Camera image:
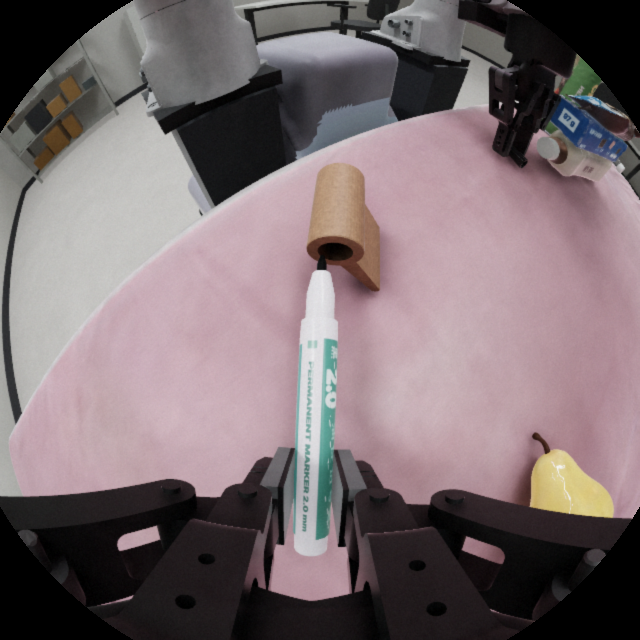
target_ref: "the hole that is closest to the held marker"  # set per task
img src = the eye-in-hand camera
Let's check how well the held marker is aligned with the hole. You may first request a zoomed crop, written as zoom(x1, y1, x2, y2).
zoom(240, 190, 380, 330)
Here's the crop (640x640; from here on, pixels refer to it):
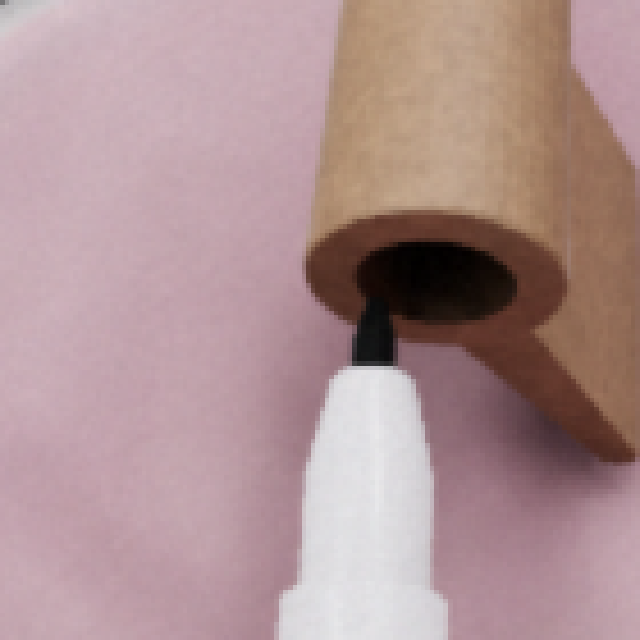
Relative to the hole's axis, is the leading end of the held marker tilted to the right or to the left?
left
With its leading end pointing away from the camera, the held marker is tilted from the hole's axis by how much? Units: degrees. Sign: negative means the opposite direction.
0
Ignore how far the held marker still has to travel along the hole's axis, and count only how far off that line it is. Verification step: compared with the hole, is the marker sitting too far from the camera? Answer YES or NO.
YES
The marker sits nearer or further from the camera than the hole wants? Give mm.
Further, 2.4 mm.
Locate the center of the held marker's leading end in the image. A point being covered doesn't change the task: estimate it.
(376, 302)
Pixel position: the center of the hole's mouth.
(435, 284)
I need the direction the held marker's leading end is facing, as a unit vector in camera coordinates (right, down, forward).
[0.04, -0.96, 0.26]
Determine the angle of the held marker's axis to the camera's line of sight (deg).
60
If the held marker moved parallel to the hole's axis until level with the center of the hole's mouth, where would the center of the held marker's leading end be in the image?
(377, 291)
